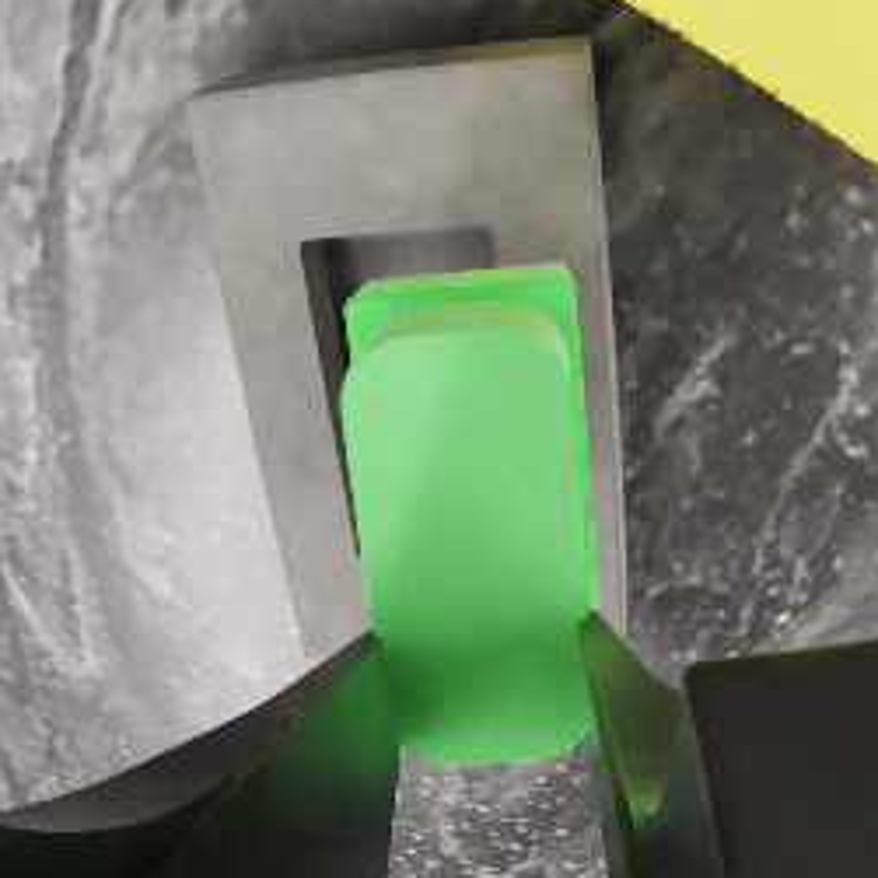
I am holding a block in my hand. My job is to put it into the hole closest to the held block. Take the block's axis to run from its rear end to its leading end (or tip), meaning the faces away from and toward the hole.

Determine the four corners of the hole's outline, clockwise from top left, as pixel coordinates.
(297, 240), (491, 225), (527, 557), (357, 559)

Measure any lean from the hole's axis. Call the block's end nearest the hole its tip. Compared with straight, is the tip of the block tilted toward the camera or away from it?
The tip is tilted 12° away from the camera.

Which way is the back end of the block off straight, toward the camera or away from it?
Toward the camera, by 12°.

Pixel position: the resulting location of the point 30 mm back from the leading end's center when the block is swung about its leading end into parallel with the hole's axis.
(456, 578)

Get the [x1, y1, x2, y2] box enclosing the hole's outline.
[297, 225, 527, 559]

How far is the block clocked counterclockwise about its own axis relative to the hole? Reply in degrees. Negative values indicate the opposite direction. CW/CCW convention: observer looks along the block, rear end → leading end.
0

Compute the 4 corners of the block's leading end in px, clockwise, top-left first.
(363, 281), (568, 261), (596, 639), (411, 652)

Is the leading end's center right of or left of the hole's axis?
right

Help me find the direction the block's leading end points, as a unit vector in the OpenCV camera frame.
[0.07, -0.28, 0.96]

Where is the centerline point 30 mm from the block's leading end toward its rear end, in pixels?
(476, 540)

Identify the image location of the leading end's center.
(485, 469)

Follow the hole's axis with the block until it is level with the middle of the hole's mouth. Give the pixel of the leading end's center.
(502, 403)

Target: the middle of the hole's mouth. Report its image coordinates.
(418, 407)

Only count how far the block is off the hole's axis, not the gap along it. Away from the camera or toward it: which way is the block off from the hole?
toward

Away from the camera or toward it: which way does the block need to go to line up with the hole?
away

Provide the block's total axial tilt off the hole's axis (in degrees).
13°
